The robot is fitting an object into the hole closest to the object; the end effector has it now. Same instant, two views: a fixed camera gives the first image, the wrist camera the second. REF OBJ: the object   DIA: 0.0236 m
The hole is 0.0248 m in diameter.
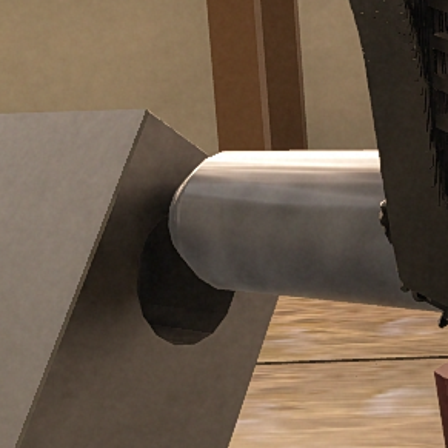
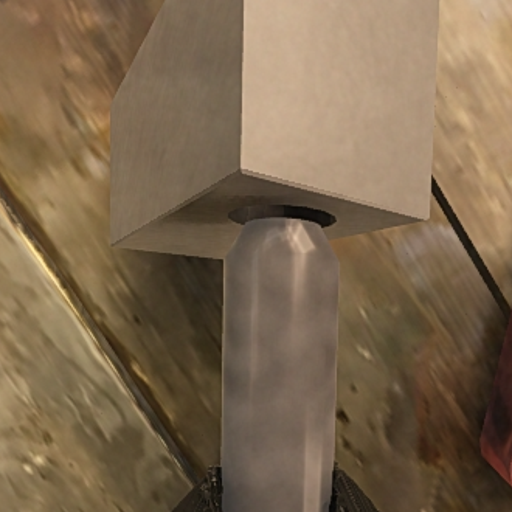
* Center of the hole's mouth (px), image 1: (189, 276)
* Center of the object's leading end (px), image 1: (197, 218)
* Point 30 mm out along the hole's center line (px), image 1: (317, 290)
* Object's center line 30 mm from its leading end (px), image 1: (329, 225)
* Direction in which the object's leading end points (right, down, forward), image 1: [-0.75, -0.05, 0.66]
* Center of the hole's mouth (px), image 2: (282, 219)
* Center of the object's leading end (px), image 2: (283, 222)
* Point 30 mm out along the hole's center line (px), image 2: (279, 348)
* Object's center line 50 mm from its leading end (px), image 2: (278, 461)
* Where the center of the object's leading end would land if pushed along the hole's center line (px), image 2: (283, 207)
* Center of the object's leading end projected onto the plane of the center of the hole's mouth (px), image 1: (185, 218)
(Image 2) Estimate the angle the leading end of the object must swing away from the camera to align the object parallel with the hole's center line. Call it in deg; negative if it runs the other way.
0
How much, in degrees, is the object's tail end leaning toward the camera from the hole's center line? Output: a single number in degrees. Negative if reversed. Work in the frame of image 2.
0
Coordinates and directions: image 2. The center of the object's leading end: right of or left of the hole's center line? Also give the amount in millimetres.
Right, 0.1 mm
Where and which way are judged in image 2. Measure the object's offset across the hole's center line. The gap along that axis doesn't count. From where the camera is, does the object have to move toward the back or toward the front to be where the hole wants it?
back
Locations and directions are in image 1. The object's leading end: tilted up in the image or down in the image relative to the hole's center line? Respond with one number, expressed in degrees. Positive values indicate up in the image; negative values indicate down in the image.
0
